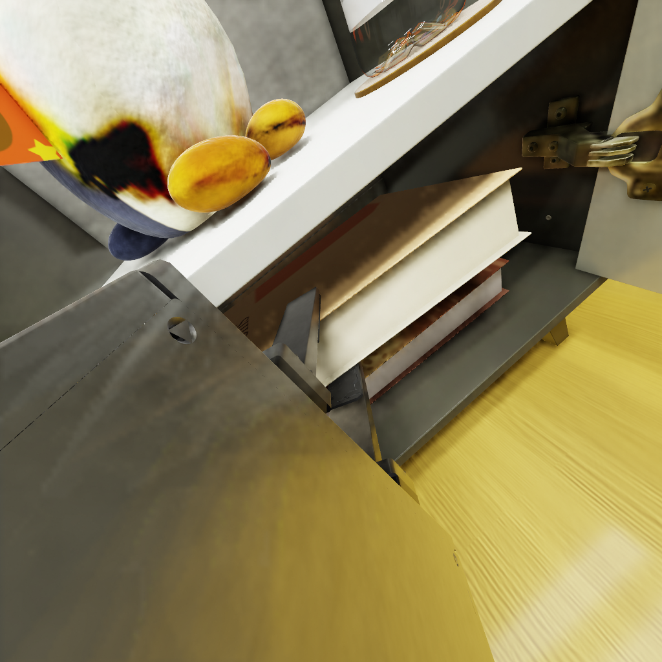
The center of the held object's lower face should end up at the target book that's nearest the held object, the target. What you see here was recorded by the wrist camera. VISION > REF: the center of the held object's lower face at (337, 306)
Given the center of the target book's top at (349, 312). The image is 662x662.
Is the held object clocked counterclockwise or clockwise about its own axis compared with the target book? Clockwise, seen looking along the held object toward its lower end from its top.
Clockwise
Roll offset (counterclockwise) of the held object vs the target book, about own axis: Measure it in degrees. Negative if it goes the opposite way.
-3
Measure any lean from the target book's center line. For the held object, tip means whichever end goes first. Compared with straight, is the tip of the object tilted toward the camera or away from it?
The tip is tilted 11° toward the camera.
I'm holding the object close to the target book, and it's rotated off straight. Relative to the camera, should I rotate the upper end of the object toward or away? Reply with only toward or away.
toward
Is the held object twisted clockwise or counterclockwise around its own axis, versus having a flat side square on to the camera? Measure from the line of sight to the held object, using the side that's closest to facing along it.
Counterclockwise
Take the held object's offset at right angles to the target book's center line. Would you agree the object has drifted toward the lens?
Yes
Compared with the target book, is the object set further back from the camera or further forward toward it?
Further forward
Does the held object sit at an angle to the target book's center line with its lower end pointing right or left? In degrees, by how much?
1 degree right
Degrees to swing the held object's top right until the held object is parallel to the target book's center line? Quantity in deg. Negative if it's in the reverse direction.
1
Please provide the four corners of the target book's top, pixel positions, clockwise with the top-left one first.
(246, 345), (394, 228), (510, 259), (276, 450)
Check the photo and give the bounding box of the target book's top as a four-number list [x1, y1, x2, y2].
[246, 228, 510, 450]
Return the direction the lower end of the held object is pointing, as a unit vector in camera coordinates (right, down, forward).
[0.53, 0.69, 0.49]
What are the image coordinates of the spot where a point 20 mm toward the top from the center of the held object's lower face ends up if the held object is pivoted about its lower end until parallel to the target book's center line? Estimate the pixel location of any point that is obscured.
(326, 291)
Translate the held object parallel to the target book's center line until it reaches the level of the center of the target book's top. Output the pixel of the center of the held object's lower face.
(355, 334)
